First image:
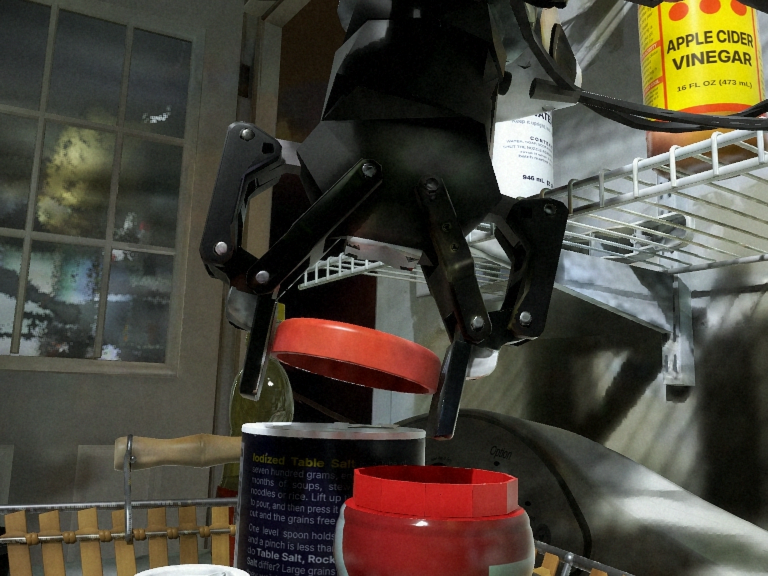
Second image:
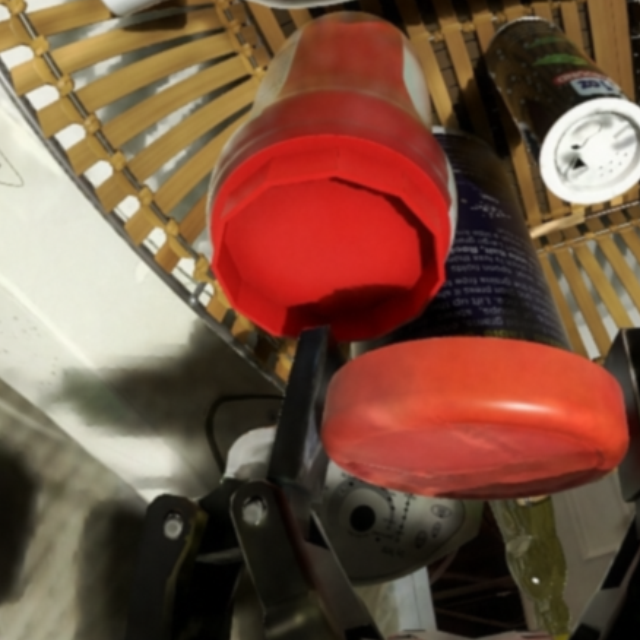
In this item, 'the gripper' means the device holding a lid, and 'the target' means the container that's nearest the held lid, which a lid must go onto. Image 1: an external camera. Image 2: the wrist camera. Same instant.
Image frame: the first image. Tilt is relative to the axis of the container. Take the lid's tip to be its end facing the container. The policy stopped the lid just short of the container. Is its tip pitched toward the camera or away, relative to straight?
Its tip is pitched toward the camera.
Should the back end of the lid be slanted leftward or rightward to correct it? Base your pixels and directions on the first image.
It should be slanted leftward.
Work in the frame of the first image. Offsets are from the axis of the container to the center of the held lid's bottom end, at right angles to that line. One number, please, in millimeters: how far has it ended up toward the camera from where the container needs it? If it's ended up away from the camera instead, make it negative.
-11.1 mm
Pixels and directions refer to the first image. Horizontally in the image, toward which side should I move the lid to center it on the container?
The right.
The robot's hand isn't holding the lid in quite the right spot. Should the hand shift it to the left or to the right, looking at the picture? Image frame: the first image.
It should shift it to the right.
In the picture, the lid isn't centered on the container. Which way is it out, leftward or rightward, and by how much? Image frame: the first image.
Leftward, 31.6 mm
